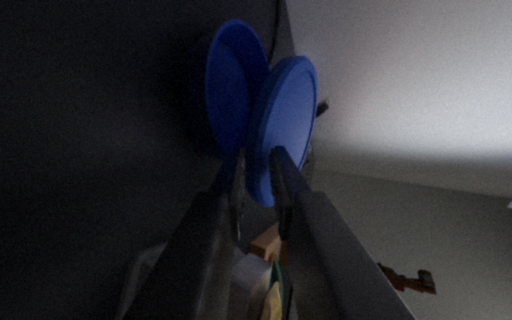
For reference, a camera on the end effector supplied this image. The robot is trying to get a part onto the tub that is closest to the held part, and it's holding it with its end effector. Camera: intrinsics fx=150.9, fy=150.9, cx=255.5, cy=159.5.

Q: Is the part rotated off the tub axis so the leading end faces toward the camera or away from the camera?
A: away

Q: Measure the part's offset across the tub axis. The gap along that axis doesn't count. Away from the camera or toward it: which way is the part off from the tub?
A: away

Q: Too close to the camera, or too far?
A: Too far.

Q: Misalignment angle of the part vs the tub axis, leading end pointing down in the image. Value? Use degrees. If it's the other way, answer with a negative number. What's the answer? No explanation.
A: -7

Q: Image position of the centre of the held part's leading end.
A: [284, 137]

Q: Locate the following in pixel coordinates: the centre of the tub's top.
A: [251, 104]

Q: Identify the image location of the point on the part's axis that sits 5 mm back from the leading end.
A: [290, 138]

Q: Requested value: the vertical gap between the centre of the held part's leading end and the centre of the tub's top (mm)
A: 24.8 mm

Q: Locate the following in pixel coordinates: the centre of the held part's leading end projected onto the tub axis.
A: [284, 104]

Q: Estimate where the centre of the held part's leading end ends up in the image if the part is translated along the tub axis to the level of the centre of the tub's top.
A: [253, 134]

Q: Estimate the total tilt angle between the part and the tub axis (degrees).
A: 10 degrees
